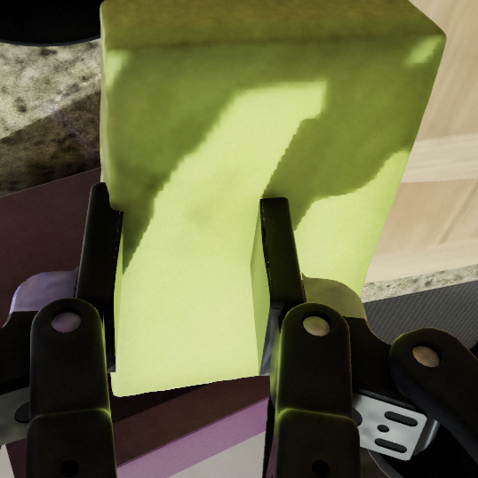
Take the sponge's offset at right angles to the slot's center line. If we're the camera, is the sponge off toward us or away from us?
toward us

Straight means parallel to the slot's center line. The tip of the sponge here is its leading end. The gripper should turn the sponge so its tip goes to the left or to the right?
So the tip goes to the left.

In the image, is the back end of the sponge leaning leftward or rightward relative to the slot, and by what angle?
Leftward, 2°

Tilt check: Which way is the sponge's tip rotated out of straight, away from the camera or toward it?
The tip is rotated 10° toward the camera.

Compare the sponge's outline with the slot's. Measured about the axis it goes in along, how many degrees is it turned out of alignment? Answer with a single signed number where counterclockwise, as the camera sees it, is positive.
-13 degrees

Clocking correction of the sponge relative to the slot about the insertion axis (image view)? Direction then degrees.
CCW 13 deg

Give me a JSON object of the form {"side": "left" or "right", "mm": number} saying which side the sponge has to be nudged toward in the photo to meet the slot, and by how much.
{"side": "left", "mm": 21.7}
